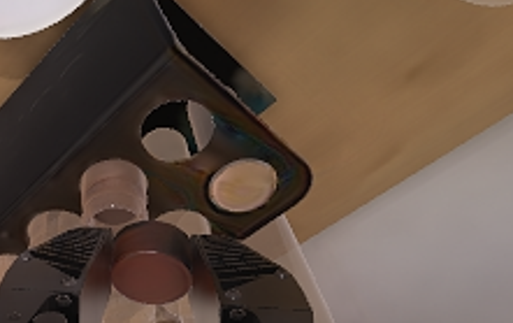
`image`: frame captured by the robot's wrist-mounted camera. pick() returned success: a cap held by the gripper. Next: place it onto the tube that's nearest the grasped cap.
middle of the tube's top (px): (115,228)
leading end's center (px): (152,248)
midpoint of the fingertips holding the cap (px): (150,258)
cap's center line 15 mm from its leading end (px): (150,280)
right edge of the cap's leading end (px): (194,250)
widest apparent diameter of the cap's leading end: 82 px
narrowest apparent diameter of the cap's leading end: 56 px
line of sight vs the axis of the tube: 43°
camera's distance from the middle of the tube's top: 20.5 cm
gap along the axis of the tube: 15.1 mm
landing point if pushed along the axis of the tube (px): (149,221)
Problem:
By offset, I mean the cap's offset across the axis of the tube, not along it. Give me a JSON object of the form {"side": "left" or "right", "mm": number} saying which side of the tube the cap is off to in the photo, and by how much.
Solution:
{"side": "right", "mm": 14.0}
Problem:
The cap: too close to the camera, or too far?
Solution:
Too close
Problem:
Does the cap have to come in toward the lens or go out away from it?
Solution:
out
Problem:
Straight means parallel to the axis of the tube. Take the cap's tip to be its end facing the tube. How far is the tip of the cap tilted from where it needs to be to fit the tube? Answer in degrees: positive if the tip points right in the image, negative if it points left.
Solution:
+8°
